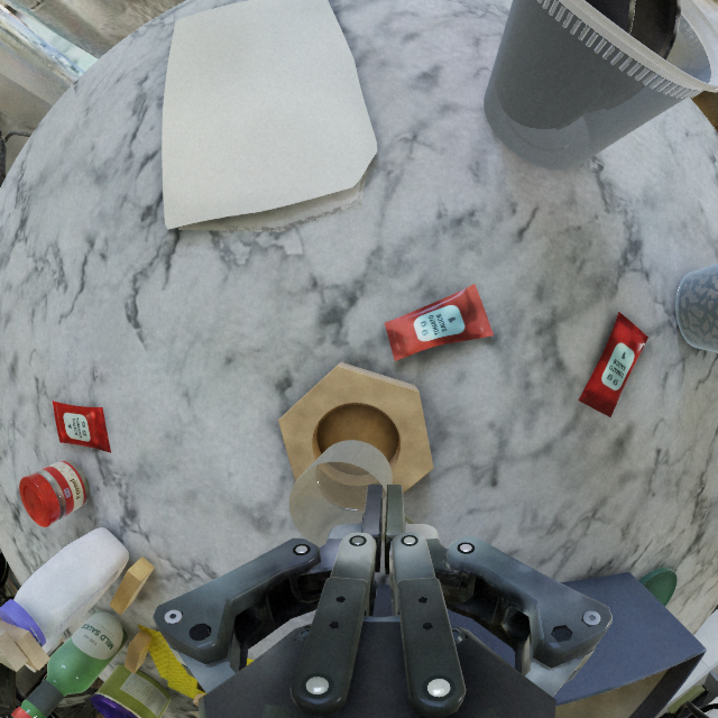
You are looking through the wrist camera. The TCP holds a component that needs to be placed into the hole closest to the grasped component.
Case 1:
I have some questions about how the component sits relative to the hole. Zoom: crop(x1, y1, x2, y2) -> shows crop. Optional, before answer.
crop(270, 380, 500, 610)
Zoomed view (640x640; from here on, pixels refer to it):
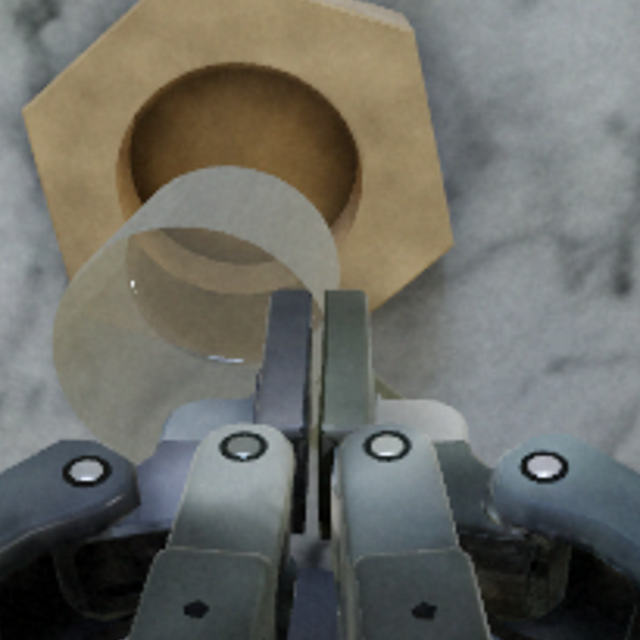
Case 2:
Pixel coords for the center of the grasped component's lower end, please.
(232, 266)
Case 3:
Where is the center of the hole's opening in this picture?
(238, 182)
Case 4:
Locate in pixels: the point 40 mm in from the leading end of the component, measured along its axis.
(198, 342)
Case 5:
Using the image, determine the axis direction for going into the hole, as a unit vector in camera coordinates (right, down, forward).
[0.05, -0.07, 1.00]
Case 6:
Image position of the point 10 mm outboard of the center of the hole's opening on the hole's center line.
(235, 198)
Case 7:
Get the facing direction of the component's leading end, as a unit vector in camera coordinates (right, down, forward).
[0.13, 0.00, 0.99]
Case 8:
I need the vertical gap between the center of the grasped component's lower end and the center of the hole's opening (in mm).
2.8 mm
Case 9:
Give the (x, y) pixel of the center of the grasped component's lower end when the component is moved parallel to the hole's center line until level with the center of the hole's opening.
(232, 261)
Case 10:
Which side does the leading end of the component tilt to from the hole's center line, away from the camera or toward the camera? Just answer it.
away
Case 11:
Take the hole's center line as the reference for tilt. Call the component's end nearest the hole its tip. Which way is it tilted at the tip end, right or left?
right
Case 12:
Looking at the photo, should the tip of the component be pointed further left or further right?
It should be pointed further left.
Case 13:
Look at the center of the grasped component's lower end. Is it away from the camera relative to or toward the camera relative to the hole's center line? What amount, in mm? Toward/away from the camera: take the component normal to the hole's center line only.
away, 17.3 mm
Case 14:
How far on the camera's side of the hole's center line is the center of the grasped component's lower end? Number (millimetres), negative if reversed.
-17.3
